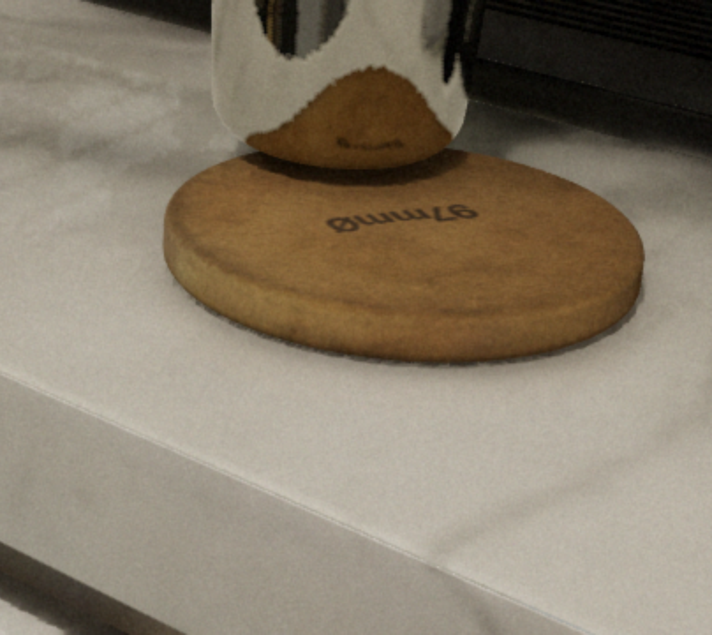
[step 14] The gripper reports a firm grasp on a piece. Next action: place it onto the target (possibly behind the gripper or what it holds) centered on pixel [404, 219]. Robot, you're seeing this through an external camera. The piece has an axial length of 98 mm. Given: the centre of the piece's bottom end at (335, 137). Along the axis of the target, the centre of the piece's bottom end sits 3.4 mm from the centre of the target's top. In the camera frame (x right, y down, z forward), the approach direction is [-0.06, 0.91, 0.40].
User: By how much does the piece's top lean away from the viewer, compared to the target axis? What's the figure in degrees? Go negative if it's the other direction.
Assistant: 0
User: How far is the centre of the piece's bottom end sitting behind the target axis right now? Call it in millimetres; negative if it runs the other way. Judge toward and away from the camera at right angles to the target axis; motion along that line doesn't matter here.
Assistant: 38.8
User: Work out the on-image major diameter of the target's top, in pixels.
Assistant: 478
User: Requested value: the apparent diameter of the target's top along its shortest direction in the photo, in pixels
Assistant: 171
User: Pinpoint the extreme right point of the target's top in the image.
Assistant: (643, 239)
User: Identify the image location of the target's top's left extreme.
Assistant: (167, 200)
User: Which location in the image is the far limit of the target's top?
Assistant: (408, 141)
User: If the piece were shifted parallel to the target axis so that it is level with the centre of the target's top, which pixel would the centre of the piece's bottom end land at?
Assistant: (334, 151)
